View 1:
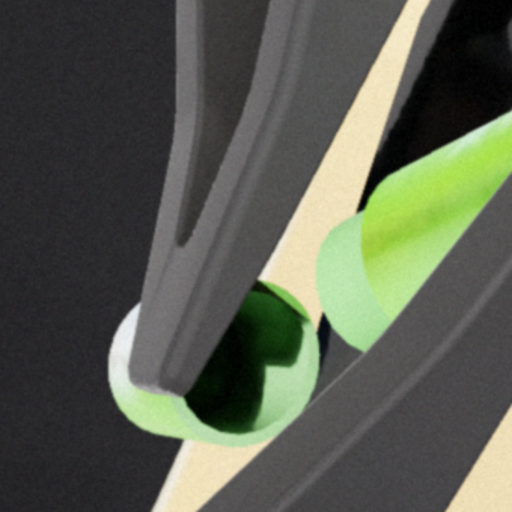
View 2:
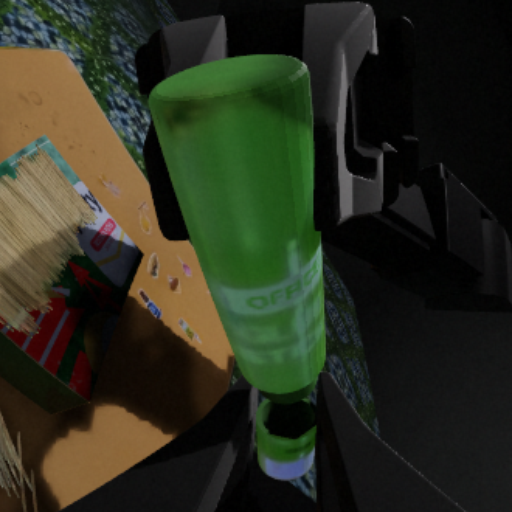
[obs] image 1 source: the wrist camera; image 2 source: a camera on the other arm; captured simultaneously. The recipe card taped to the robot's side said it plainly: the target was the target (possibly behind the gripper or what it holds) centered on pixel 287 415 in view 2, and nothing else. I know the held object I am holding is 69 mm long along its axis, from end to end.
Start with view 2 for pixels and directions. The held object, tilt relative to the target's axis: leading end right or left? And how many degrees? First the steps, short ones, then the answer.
Leading end at [286, 376]
50 mm back along its center line: [250, 202]
If it were straight, that would be at [291, 162]
The difference has a component of 35.2 px left
At about 6.37 px/mm, that's 35.2 / 6.37 = 5.5 mm
Its rear end leans asin(5.5 / 50) = 6° that way, so its leading end points right
=> right, 6°
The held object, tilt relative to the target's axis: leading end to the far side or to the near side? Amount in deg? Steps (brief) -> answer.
If it were straight, the held object would be seen about 46° from end-on
It's seen about 28° from end-on
Its rear end leans 46 - 28 = 18° to the near side, so its leading end points to the far side
=> far side, 18°
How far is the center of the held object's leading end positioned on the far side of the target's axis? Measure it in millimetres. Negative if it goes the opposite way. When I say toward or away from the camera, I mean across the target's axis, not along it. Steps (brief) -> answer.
View 2: leading end at [286, 376], target at [287, 415]
View 1: leading end at [372, 284], target at [244, 361]
Let g be the gap along the axis, d the offset away from view 2's camera, and s the offset to the right in view 2
s ≈ -0.7 mm
In view 2 it looks 9.5 mm out along the axis: 0.64 g + 0.77 d = 9.5
In view 1 it looks -8.1 mm across the axis (down is positive): 0.94 d - 0.34 s = -8.1
Solving: g = 25.5 mm, d = -8.9 mm
=> -8.9
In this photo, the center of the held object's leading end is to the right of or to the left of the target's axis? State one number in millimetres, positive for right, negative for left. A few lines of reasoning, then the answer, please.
Leading end at [286, 376], target at [287, 415]
Gap along the axis ≈ 25.6 mm
Pushed straight in, it lands at [284, 438]
Its miss has a component of 2.4 px left
Scale that way ≈ 3.47 px/mm
Offset = 2.4 / 3.47 = 0.7 mm
=> -0.7
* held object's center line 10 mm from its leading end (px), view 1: [432, 256]
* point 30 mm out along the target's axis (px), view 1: [352, 364]
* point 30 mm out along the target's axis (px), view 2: [290, 339]
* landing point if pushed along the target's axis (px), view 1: [280, 292]
